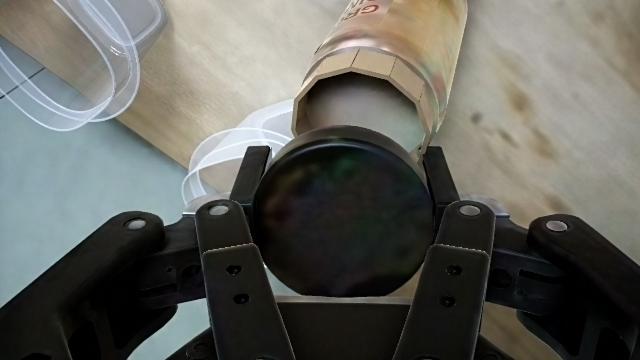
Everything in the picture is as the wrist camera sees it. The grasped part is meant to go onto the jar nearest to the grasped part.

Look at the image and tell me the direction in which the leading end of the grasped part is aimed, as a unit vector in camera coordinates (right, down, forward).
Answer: [0.07, -0.38, 0.92]
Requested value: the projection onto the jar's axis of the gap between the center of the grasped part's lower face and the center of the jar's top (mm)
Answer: 20.5 mm
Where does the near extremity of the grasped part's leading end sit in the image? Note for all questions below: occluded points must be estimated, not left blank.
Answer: (370, 127)
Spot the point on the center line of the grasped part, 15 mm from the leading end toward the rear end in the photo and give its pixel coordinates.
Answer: (341, 229)
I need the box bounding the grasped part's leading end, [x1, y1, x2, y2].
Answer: [259, 124, 429, 278]
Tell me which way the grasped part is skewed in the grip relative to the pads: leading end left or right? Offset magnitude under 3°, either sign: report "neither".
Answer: neither
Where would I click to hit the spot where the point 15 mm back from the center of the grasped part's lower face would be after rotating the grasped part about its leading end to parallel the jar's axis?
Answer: (330, 241)
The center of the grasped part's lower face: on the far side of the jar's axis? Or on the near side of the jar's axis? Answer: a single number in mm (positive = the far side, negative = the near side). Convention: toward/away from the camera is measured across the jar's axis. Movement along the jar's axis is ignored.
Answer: 11.3
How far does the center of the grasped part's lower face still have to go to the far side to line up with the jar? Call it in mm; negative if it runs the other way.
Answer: -11.3
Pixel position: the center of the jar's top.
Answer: (358, 131)
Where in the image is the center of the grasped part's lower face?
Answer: (343, 205)
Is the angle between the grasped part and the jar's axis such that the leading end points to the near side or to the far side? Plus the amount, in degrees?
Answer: Far side, 19°
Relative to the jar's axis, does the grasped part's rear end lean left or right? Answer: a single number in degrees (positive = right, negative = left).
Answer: 6
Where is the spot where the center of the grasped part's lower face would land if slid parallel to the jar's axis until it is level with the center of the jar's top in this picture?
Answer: (359, 163)
